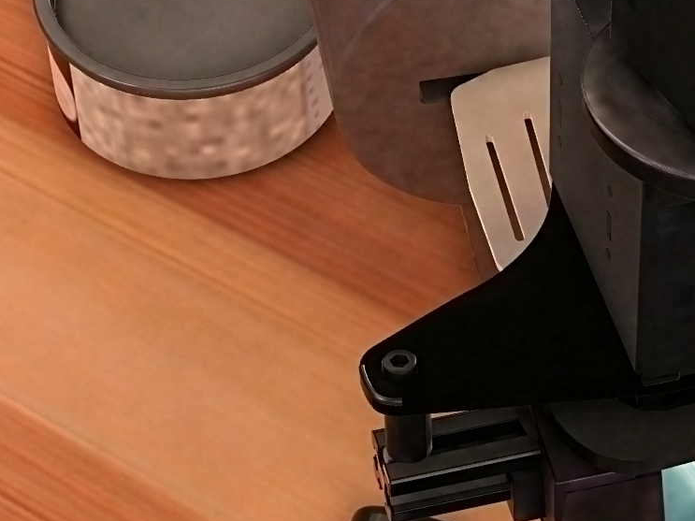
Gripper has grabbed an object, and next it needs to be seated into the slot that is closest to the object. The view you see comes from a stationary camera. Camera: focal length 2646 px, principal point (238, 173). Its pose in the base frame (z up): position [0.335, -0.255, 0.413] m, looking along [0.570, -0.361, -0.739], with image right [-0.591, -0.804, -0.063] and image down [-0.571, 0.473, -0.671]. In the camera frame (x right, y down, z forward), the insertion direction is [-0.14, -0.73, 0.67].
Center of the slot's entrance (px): (523, 78)
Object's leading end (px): (536, 62)
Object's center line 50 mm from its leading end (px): (600, 272)
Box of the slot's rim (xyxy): [419, 51, 628, 106]

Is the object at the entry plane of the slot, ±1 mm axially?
Yes

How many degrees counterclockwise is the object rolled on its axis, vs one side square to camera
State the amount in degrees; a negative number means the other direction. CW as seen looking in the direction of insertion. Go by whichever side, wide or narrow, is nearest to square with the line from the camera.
-7.6

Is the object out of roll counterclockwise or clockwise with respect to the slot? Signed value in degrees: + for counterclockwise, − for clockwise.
5.7

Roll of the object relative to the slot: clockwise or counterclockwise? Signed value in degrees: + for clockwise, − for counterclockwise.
-5.7

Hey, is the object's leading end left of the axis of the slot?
No

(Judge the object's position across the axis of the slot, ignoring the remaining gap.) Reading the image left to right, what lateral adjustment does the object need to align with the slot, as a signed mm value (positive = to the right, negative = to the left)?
-3.1 mm

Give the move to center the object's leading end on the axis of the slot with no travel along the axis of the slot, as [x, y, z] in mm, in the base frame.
[1.0, 1.9, -4.3]

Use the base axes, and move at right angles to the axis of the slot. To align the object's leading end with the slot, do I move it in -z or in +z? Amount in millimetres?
-z, 4.3 mm

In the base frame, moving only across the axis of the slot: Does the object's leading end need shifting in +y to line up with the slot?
Yes

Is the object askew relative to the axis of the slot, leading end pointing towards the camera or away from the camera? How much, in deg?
Towards, 1.9 deg

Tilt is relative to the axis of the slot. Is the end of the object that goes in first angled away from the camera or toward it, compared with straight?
toward

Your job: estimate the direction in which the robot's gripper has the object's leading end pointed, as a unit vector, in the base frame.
[0.88, -0.47, 0.03]

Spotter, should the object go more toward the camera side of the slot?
No

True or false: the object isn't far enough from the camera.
True
